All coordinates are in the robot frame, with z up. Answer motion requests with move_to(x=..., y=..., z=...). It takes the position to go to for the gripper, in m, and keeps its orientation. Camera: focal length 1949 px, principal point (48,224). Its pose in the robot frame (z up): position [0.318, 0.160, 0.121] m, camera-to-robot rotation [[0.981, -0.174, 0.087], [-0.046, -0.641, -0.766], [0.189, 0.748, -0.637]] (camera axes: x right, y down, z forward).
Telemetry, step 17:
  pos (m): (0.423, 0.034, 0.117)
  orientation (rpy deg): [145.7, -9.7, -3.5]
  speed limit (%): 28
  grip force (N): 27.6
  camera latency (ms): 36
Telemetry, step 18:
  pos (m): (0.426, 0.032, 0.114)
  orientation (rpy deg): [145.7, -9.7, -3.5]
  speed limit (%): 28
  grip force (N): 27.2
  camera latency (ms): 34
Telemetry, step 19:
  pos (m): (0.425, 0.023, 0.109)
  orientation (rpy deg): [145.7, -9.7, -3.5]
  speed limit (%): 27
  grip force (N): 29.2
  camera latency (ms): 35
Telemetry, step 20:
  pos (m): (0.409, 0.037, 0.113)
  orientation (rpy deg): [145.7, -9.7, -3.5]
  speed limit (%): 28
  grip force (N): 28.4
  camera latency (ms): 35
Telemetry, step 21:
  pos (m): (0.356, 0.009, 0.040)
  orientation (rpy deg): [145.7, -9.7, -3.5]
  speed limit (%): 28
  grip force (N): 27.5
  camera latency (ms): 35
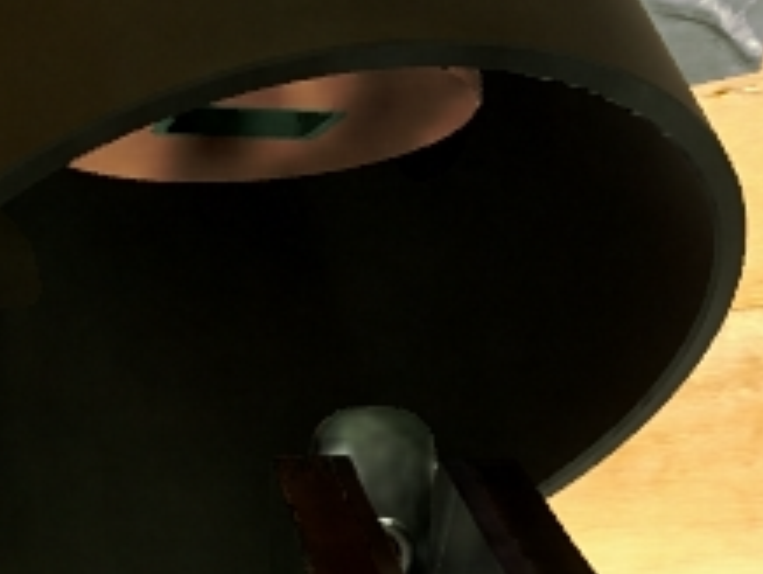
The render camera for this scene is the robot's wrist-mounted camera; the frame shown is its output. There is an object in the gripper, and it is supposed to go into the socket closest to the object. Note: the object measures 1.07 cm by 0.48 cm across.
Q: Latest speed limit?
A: 28%
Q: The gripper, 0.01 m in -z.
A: move_to(x=0.356, y=0.009, z=0.030)
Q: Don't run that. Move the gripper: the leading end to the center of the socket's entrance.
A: move_to(x=0.350, y=0.024, z=0.017)
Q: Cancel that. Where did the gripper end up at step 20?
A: (0.409, 0.037, 0.113)
